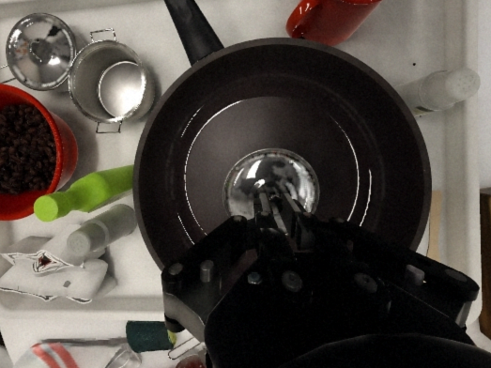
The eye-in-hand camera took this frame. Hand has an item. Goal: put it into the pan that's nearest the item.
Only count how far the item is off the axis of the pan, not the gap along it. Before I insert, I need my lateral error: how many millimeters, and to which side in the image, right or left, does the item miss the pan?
3.1 mm, left
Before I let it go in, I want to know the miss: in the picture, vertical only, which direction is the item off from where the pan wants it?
Down
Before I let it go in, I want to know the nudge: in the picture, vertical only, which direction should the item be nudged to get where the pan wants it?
Up
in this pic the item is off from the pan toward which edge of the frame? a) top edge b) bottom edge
b
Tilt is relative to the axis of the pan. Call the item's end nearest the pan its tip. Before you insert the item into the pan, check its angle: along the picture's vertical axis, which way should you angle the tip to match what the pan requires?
Down
